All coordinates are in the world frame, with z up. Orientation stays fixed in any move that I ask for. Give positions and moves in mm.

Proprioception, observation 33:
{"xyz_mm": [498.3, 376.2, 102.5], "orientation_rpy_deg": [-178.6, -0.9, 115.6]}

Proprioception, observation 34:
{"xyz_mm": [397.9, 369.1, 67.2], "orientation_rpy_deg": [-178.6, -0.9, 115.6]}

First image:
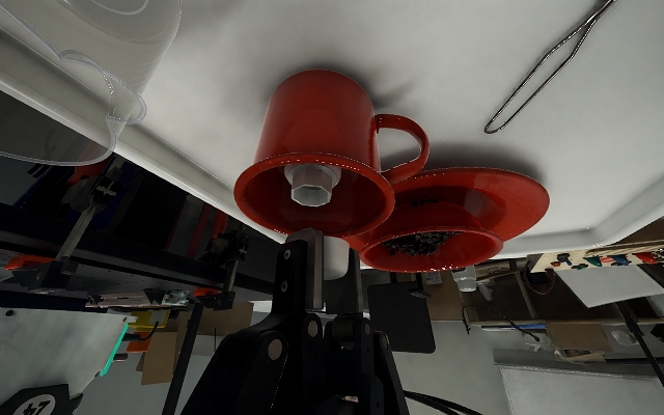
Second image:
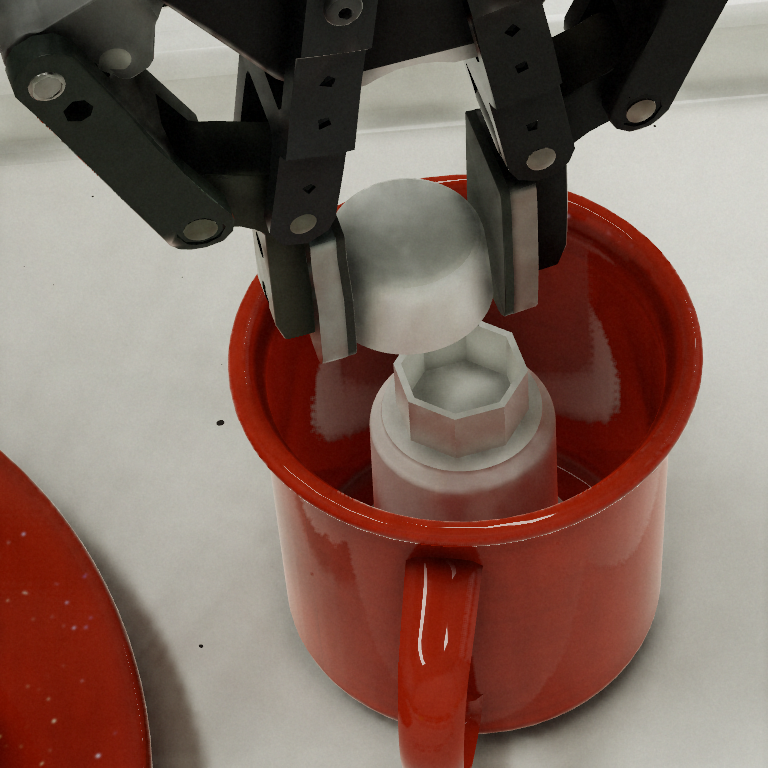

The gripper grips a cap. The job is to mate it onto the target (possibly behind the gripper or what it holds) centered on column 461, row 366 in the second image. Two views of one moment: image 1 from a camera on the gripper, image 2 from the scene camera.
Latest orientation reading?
[-178.6, -0.9, 115.6]
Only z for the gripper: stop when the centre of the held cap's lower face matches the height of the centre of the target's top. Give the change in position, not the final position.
[0.0, 0.0, -29.9]
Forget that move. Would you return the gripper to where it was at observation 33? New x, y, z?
[498.3, 376.2, 102.5]
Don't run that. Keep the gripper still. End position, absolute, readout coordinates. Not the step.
[397.9, 369.1, 67.2]
